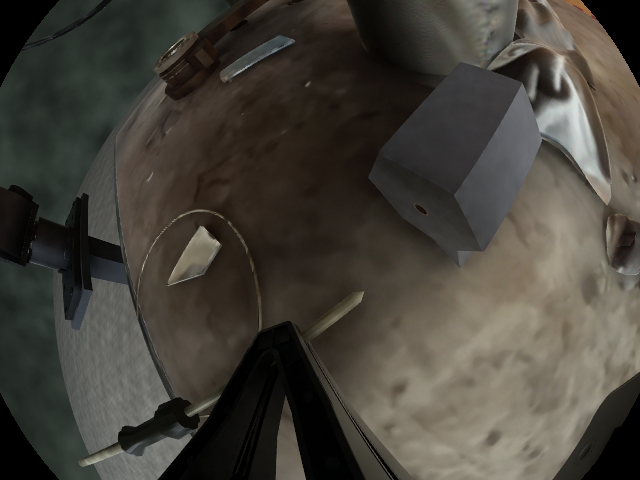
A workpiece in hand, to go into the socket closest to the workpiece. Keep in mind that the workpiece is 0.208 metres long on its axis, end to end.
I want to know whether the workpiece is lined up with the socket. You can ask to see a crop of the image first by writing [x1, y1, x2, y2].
[290, 150, 510, 370]
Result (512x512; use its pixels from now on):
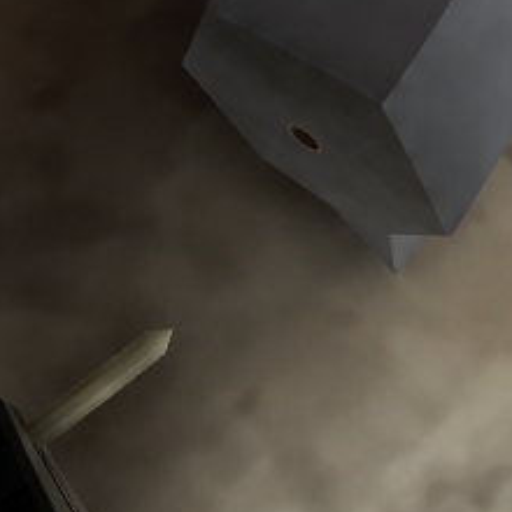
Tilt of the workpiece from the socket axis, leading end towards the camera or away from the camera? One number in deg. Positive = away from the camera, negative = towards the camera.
11
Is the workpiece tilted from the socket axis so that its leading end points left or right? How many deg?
9° right
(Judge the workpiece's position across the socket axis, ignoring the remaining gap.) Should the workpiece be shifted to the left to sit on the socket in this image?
Yes
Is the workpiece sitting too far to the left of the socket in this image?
No
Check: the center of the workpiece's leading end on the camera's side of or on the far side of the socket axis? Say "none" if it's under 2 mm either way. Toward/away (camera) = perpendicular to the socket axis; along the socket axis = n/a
Far side
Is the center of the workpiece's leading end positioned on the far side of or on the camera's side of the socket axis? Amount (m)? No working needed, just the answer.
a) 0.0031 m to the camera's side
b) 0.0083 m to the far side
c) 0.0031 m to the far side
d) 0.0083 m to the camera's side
c
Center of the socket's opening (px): (304,138)
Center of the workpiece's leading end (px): (173,327)
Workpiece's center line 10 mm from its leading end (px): (114,374)
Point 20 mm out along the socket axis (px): (211,253)
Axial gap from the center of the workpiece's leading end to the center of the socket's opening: 0.0306 m
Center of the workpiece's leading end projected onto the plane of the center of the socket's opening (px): (314,156)
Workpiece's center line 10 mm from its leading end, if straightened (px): (123,382)
